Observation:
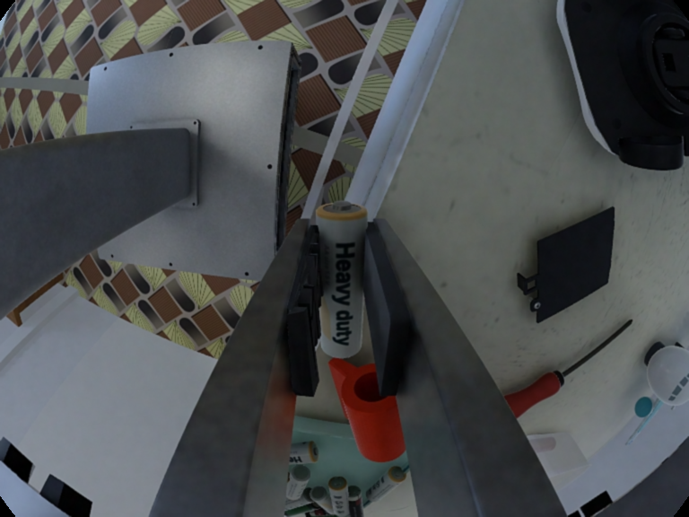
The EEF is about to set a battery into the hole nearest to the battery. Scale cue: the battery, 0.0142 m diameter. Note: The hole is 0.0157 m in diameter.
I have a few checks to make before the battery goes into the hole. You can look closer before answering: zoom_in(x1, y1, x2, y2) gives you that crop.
zoom_in(150, 140, 440, 430)
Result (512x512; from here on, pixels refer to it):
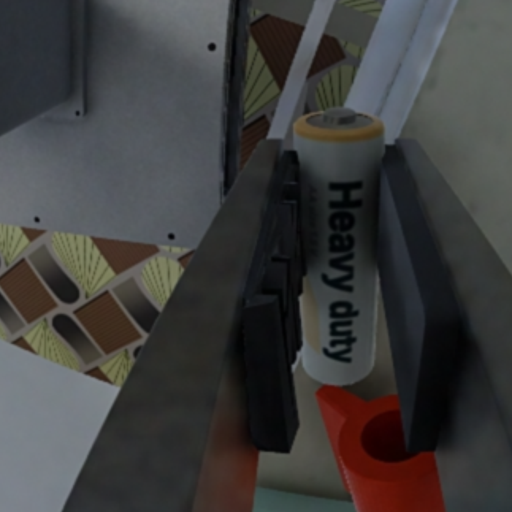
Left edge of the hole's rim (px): [360, 442]
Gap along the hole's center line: 22.5 mm
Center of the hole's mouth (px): [395, 435]
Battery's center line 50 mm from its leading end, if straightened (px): [280, 117]
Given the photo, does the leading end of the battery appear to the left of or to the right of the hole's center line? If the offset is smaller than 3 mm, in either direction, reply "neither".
Left
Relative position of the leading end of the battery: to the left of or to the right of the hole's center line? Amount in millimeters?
Left, 8.5 mm
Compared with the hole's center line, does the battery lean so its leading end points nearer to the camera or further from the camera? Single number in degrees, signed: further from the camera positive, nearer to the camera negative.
2
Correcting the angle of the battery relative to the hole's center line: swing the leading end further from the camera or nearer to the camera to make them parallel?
Nearer
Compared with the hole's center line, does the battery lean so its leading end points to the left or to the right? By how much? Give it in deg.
Left, 10°
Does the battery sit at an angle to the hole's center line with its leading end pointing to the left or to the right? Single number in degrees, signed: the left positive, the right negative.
10
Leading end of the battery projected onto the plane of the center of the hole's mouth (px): [356, 435]
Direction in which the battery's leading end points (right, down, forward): [-0.01, 0.91, 0.42]
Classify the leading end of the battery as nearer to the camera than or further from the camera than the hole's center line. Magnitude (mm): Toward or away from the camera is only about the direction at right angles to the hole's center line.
Further, 2.5 mm
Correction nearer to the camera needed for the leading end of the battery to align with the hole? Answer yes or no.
Yes
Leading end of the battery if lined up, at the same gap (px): [382, 362]
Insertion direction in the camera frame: [0.17, 0.90, 0.40]
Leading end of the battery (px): [338, 363]
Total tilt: 11°
